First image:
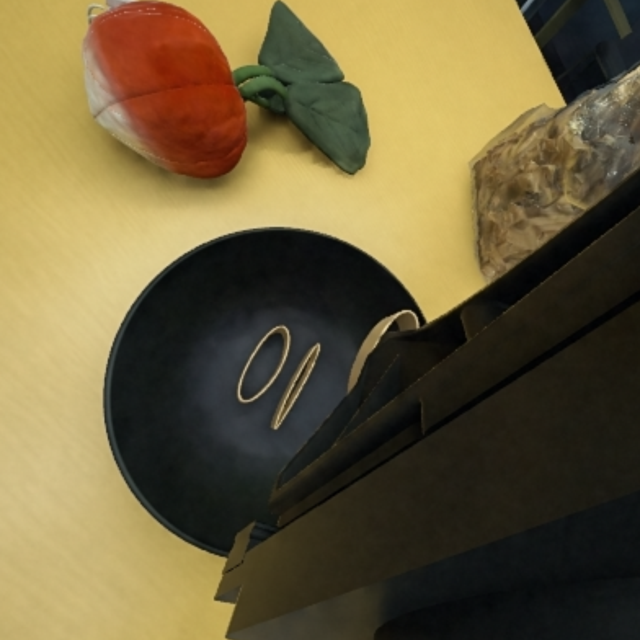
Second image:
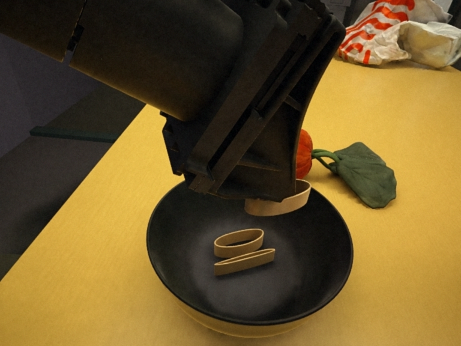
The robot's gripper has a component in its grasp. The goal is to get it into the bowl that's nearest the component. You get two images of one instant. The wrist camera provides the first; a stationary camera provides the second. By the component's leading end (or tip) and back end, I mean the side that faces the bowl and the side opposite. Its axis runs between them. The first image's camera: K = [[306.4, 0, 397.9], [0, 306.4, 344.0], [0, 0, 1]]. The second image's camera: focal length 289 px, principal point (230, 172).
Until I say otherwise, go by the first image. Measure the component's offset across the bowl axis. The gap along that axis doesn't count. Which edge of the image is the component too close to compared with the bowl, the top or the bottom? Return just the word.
top
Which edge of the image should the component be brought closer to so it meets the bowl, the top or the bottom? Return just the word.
bottom
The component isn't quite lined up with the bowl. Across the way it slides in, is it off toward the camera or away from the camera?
away
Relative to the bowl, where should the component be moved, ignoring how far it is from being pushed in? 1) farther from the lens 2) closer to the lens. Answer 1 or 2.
2
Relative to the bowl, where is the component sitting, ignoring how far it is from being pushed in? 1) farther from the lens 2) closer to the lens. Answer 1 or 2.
1
